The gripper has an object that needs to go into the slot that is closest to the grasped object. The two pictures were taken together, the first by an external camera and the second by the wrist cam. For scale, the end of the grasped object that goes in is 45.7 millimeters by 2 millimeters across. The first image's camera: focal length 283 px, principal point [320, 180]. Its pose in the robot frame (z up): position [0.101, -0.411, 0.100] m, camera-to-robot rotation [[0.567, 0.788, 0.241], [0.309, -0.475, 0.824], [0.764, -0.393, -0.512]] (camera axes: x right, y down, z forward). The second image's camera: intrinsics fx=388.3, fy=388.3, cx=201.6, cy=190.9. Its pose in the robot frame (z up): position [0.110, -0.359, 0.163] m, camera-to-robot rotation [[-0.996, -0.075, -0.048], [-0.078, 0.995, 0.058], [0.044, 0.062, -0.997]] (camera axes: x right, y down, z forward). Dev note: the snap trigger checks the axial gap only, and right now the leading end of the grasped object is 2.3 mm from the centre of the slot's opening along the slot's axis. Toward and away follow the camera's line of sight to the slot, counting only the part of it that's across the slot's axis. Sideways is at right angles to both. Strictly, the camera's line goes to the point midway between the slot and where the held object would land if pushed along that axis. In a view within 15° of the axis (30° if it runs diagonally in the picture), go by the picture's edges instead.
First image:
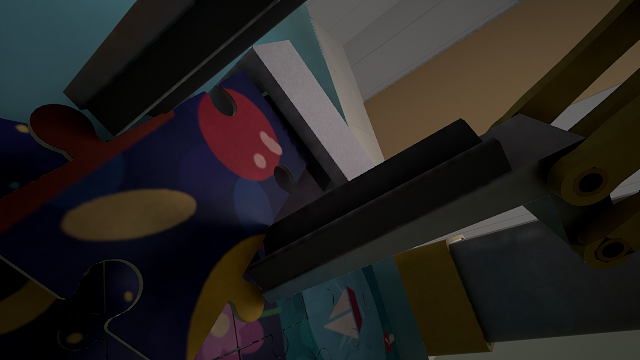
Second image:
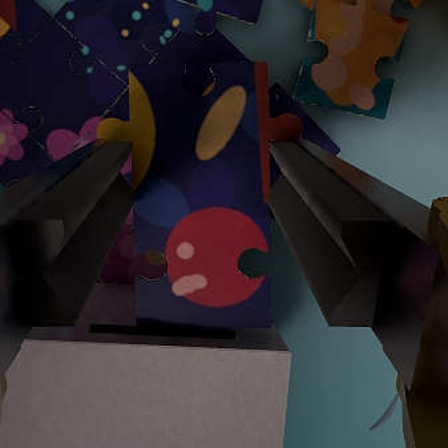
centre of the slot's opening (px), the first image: [296, 144]
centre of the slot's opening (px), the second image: [163, 331]
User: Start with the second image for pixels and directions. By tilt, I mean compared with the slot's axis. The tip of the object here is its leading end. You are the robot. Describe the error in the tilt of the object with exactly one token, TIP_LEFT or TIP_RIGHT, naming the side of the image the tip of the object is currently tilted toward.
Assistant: TIP_RIGHT
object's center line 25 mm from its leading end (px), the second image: [202, 255]
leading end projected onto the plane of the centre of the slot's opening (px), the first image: [279, 117]
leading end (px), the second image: [204, 328]
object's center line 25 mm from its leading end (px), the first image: [250, 146]
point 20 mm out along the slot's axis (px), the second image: [167, 273]
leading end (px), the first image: [277, 119]
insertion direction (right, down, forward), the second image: [-0.08, 1.00, 0.06]
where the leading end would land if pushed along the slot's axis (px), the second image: [203, 335]
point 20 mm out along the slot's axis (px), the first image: [277, 163]
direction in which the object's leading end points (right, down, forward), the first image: [0.27, -0.56, 0.78]
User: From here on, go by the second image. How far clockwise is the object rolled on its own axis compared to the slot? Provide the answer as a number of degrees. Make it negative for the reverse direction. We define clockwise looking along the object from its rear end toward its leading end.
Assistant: 4
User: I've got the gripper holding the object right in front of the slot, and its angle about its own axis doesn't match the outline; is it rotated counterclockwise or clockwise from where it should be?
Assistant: It's rotated 4° clockwise from where it should be.
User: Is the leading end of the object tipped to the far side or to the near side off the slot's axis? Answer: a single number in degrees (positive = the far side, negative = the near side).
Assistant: -1
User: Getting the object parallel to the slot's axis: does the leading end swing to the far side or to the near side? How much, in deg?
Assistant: far side, 1 deg
